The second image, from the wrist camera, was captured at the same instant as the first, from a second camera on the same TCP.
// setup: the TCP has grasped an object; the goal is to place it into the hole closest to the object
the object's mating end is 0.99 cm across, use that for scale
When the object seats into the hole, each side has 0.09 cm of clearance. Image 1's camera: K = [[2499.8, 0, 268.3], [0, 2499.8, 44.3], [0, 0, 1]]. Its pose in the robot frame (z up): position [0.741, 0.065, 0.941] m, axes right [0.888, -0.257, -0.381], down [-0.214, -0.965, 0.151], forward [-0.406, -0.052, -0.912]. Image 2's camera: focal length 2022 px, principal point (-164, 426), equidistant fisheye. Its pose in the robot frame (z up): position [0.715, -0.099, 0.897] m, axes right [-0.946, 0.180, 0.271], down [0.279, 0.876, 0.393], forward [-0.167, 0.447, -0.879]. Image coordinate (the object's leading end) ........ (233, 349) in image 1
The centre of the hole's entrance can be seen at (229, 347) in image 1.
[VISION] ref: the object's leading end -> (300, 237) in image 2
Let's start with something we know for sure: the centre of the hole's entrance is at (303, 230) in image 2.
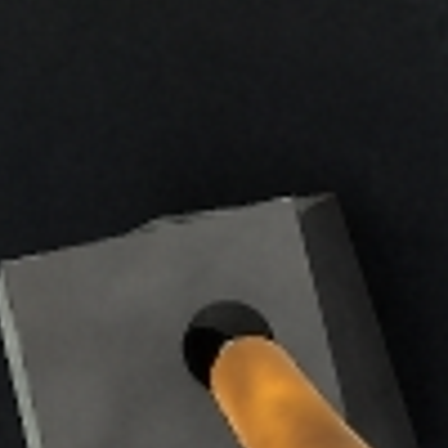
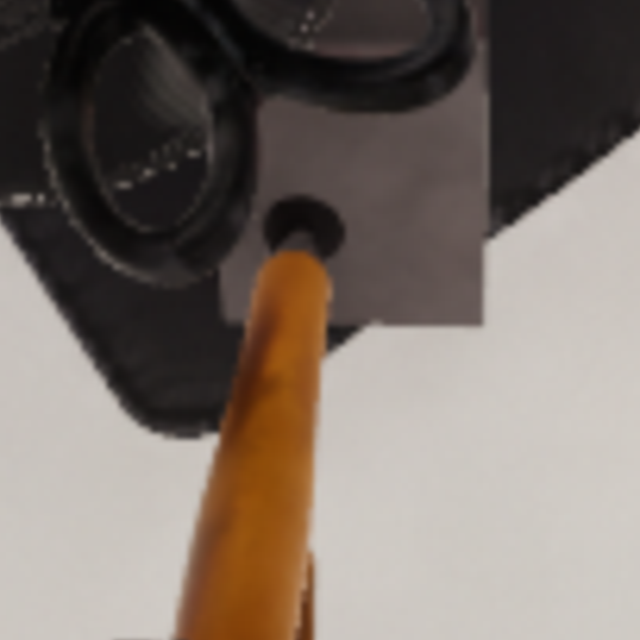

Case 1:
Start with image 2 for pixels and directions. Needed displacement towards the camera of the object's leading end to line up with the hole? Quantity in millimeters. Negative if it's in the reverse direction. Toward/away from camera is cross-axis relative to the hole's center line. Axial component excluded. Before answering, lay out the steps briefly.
Leading end at (300, 237), hole at (303, 230)
Gap along the axis ≈ 2.3 mm
Pushed straight in, it lands at (301, 228)
Its miss has a component of 2.6 px nearer to the camera
Scale that way ≈ 5.77 px/mm
Offset = 2.6 / 5.77 = 0.5 mm
Answer: -0.5

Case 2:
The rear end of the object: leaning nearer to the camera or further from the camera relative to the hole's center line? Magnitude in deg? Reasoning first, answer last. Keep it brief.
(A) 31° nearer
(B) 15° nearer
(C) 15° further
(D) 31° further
If it were straight, the object would be seen about 36° from end-on
It's seen about 21° from end-on
Its rear end leans 36 - 21 = 15° nearer to the camera, so its leading end points further from the camera
Answer: B
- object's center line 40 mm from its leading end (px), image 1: (278, 416)
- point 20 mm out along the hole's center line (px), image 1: (246, 333)
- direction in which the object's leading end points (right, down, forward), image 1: [-0.14, -0.07, 0.99]
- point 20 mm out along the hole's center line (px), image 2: (291, 318)
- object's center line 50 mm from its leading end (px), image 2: (278, 389)
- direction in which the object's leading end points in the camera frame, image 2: [0.26, -0.44, 0.86]
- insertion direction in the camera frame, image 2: [0.26, -0.66, 0.71]
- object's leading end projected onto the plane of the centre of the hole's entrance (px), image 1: (231, 350)
